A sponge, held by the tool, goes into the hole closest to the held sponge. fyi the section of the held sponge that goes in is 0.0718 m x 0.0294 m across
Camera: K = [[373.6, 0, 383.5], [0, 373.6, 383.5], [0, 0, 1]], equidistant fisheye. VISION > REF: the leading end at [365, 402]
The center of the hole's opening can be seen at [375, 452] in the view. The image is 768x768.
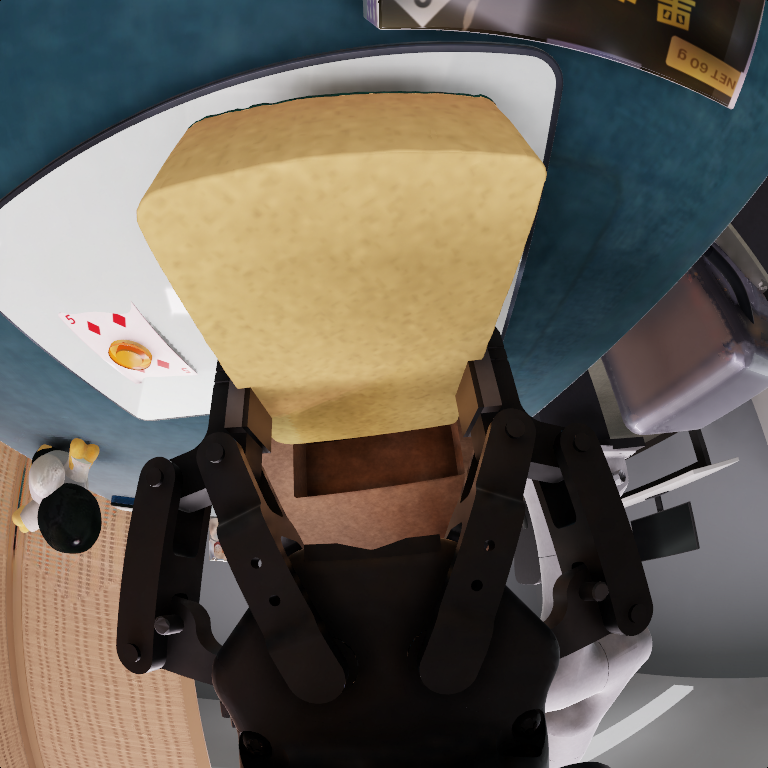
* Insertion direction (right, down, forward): [0.08, 0.46, 0.88]
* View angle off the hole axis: 18°
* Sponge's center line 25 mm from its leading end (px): [362, 371]

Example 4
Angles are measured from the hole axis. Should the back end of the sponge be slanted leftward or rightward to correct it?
It should be slanted leftward.

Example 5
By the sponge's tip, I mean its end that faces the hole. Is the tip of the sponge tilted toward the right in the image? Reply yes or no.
no
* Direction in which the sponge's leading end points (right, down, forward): [0.00, 0.46, 0.89]
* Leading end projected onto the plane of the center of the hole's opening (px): [370, 417]

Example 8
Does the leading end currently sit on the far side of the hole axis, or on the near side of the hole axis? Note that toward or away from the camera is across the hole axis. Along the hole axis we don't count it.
Far side

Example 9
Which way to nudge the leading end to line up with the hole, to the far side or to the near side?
Near side

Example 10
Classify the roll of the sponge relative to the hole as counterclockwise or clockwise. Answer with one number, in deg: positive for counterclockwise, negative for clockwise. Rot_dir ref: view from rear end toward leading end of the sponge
0
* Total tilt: 5°
